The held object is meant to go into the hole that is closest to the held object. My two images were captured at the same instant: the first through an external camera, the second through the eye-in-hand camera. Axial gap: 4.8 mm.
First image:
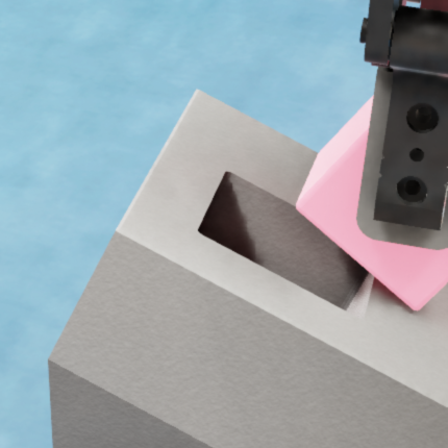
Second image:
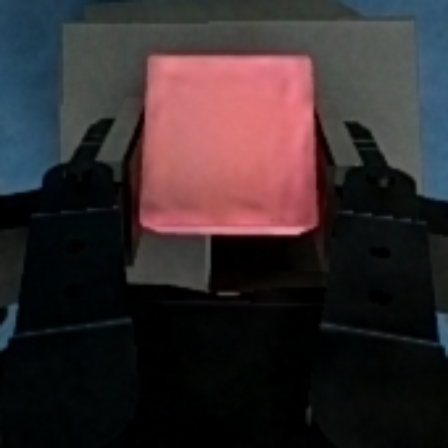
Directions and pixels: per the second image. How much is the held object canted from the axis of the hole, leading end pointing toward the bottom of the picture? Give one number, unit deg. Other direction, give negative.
13
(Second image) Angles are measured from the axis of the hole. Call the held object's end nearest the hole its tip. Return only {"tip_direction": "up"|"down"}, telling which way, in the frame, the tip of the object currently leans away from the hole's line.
{"tip_direction": "down"}
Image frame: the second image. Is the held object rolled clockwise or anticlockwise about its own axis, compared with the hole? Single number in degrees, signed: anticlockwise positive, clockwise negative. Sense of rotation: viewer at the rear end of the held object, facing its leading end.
-1
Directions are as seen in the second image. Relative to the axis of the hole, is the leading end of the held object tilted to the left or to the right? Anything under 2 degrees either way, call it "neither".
neither
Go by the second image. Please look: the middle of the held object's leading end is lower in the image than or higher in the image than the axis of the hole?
higher
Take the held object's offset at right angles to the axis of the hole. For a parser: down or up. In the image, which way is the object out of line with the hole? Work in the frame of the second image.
up
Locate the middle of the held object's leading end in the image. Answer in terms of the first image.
(364, 232)
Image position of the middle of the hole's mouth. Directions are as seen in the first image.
(292, 242)
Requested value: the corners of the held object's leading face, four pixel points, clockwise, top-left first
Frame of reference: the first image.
(316, 154), (432, 254), (416, 314), (292, 208)
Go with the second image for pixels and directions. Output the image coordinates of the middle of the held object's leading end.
(228, 161)
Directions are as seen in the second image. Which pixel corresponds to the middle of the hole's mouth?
(281, 213)
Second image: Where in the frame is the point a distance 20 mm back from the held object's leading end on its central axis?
(228, 148)
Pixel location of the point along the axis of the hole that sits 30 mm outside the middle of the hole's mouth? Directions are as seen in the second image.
(290, 236)
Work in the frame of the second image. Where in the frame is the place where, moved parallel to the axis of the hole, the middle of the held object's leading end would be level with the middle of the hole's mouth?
(229, 159)
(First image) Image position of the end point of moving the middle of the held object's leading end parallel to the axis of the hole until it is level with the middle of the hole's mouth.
(354, 249)
